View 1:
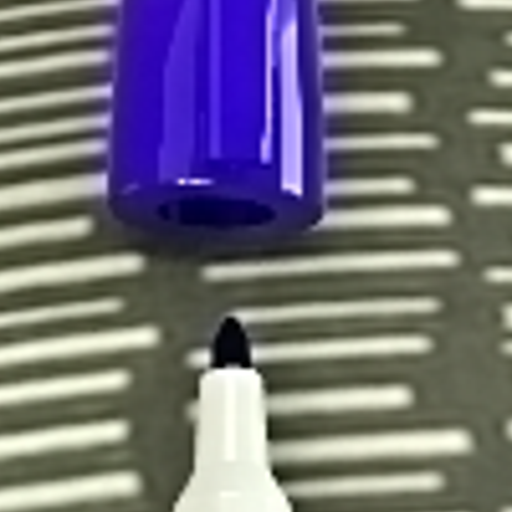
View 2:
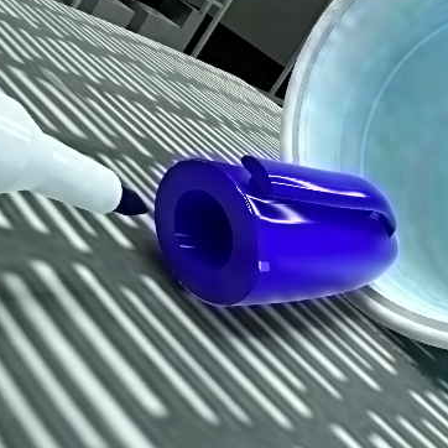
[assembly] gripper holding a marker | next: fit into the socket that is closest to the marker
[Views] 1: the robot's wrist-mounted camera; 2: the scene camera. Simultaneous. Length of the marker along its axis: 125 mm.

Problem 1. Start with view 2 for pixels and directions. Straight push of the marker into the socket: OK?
No. Tilt the marker's rear end 11° toward the bottom of the picture and 8° further from the camera, pivoting on its leading end. Shift the marker 1.8 mm toward the bottom of the picture and 3.0 mm further from the camera. Then guide it straight in.
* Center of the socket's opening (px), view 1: (216, 211)
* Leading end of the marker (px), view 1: (230, 315)
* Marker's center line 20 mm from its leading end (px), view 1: (232, 487)
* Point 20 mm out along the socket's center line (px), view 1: (214, 384)
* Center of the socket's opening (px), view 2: (203, 230)
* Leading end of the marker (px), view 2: (146, 210)
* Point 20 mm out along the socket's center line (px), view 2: (82, 219)
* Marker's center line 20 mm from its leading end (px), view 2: (16, 153)
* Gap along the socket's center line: 13.2 mm
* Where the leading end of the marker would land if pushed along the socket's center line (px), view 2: (221, 218)
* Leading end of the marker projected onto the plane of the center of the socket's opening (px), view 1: (231, 200)
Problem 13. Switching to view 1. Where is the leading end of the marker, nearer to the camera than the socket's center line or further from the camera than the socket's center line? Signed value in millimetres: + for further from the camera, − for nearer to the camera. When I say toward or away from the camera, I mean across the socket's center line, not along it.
-3.1
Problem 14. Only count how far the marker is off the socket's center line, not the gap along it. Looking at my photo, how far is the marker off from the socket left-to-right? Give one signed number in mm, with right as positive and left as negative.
+1.5 mm
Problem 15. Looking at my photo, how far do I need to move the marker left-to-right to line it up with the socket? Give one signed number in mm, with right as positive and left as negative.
-1.5 mm
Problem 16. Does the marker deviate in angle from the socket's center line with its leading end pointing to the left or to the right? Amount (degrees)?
Left, 1°
